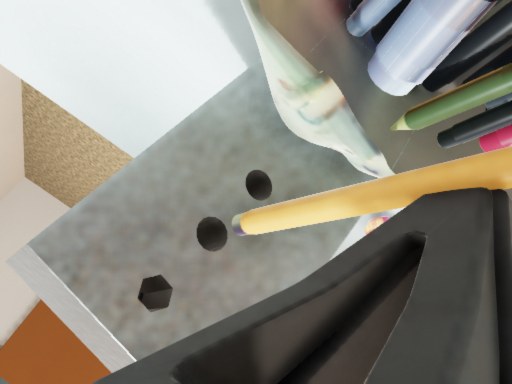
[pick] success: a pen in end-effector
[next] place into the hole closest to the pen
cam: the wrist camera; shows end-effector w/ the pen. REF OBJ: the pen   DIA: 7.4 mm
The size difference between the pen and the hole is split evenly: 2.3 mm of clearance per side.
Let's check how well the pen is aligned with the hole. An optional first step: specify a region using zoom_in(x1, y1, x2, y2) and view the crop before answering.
zoom_in(160, 160, 310, 310)
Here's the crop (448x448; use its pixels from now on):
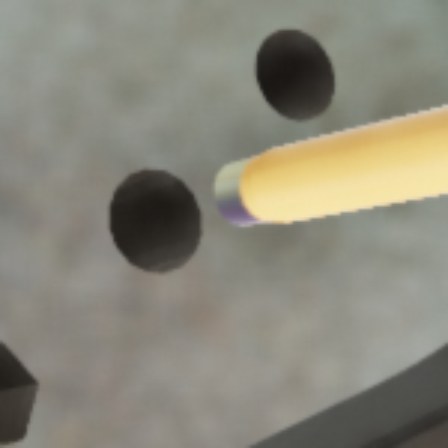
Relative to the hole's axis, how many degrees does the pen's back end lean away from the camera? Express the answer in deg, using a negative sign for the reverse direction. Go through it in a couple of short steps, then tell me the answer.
If it were straight, the pen would be seen about 34° from end-on
It's seen about 38° from end-on
Its back end leans 38 - 34 = 4° farther from the camera, so its leading end points closer to the camera
So: 4
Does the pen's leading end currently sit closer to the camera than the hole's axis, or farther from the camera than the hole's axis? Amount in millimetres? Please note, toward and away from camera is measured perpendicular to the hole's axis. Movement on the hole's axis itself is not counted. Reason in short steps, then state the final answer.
Leading end at [232, 195], hole at [156, 220]
Gap along the axis ≈ 17.6 mm
Pushed straight in, it lands at [150, 223]
Its miss has a component of 6.2 px closer to the camera
Scale that way ≈ 7.66 px/mm
Offset = 6.2 / 7.66 = 0.8 mm
So: 0.8 mm closer
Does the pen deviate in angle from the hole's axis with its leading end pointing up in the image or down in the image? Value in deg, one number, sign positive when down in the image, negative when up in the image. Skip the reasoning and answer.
-4
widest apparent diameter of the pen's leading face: 64 px
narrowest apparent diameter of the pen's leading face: 50 px
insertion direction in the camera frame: [-0.55, 0.24, 0.80]
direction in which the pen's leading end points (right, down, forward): [-0.63, 0.18, 0.76]
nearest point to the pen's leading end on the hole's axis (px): [238, 192]
